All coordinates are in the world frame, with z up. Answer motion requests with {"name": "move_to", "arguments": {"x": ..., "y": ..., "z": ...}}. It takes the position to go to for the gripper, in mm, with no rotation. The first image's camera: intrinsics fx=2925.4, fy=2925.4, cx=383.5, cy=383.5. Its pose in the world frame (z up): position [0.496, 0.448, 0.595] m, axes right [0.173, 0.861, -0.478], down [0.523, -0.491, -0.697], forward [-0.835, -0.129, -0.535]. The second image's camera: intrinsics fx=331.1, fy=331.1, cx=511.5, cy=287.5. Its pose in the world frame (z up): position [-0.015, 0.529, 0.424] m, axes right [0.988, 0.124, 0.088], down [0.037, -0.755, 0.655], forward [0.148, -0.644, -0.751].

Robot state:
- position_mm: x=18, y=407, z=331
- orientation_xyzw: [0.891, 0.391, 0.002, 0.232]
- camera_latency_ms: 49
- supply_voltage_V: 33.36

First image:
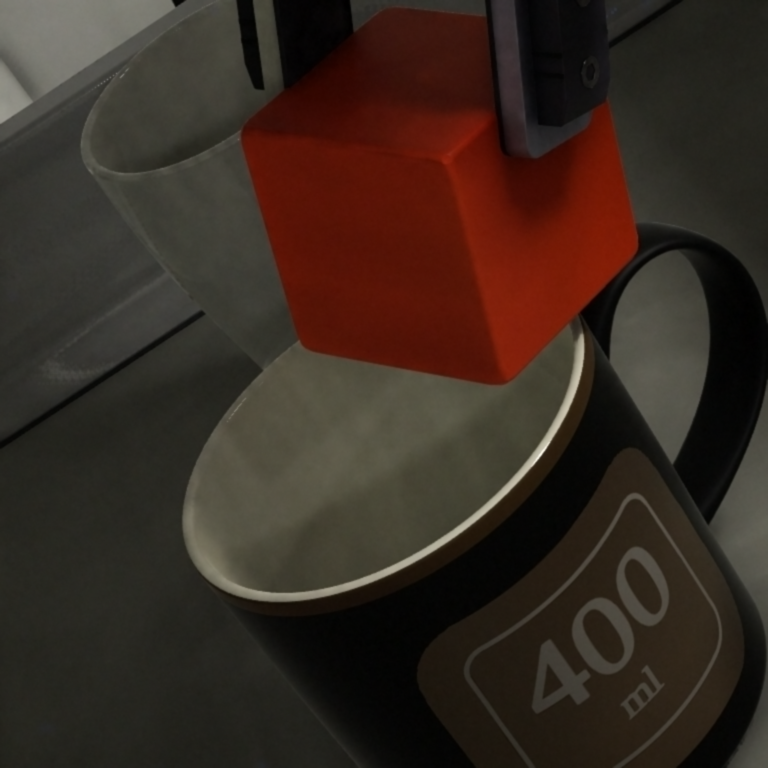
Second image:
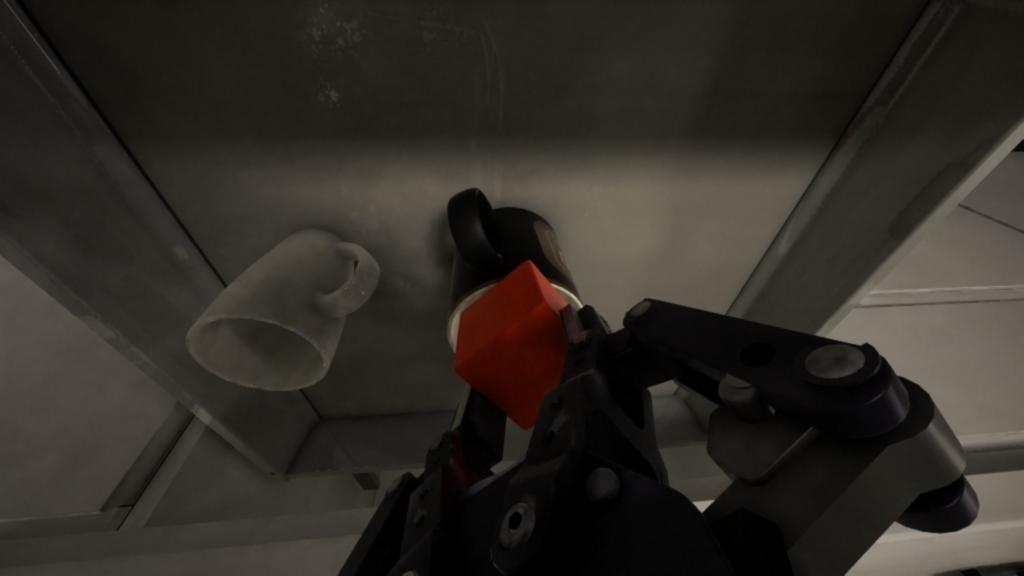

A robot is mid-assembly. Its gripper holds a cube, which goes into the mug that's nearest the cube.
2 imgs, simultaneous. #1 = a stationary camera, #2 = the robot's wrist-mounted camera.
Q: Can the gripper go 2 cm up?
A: {"name": "move_to", "arguments": {"x": 18, "y": 407, "z": 351}}

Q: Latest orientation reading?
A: [0.891, 0.391, 0.002, 0.232]
